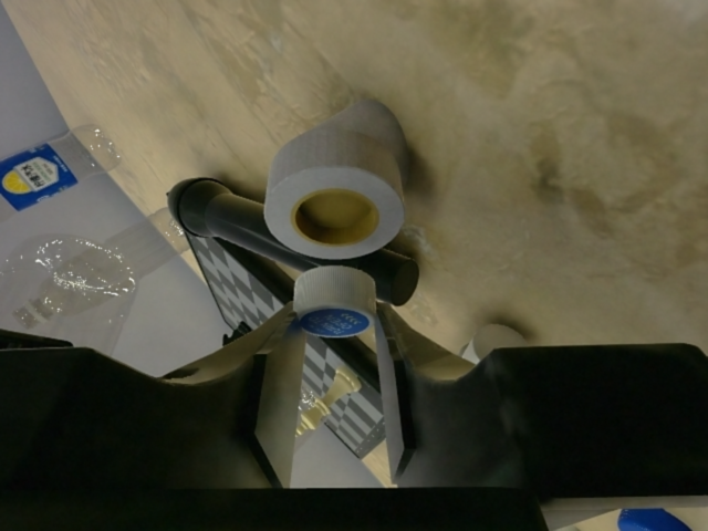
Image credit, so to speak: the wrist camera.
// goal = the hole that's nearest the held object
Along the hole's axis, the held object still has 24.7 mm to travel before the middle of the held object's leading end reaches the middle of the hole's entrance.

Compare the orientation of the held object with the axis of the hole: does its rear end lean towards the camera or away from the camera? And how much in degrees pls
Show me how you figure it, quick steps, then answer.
If it were straight, the held object would be seen about 60° from end-on
It's seen about 61° from end-on
Its rear end leans 61 - 60 = 1° away from the camera, so its leading end points towards the camera
Answer: Away, 1°

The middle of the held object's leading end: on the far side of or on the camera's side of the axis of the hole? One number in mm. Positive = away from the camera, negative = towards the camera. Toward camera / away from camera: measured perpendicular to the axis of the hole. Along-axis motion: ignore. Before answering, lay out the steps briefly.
Leading end at (335, 285), hole at (335, 220)
Gap along the axis ≈ 24.7 mm
Pushed straight in, it lands at (335, 234)
Its miss has a component of 14.2 px away from the camera
Scale that way ≈ 1.57 px/mm
Offset = 14.2 / 1.57 = 9.0 mm
Answer: 9.0
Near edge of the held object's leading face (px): (335, 264)
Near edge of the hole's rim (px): (335, 192)
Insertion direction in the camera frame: [-0.03, -0.83, 0.55]
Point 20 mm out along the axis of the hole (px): (335, 262)
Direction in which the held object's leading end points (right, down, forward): [-0.01, -0.85, 0.53]
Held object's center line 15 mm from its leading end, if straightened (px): (335, 322)
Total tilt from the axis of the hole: 2°
